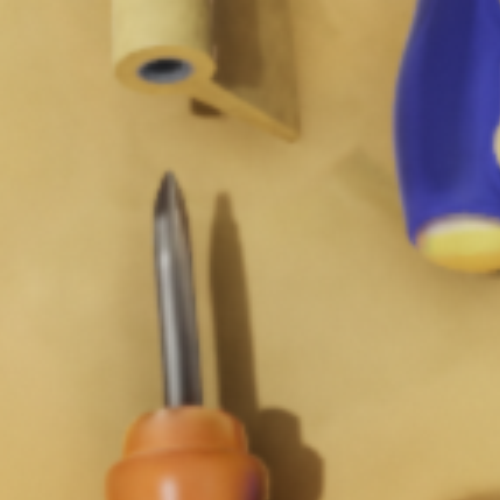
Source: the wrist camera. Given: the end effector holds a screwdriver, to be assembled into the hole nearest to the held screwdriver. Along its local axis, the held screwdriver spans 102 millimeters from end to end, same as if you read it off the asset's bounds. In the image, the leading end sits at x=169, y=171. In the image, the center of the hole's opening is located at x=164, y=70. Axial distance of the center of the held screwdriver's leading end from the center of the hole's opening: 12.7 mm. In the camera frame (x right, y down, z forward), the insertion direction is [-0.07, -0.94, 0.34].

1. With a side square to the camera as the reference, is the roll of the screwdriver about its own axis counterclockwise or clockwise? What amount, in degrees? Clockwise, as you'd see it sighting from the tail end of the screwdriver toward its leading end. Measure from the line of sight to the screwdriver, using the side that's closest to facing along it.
Unclear from this view: probably between 9 degrees counterclockwise and 51 degrees counterclockwise. I'd look again from closer, or from another side.
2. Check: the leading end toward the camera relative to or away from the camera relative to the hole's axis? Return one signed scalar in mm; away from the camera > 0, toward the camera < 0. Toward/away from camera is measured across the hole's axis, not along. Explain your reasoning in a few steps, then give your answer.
Leading end at x=169, y=171, hole at x=164, y=70
Gap along the axis ≈ 12.7 mm
Pushed straight in, it lands at x=166, y=98
Its miss has a component of 27.6 px away from the camera
Scale that way ≈ 3.11 px/mm
Offset = 27.6 / 3.11 = 8.9 mm
Final answer: +8.9
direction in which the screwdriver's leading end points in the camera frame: [-0.06, -0.94, 0.35]
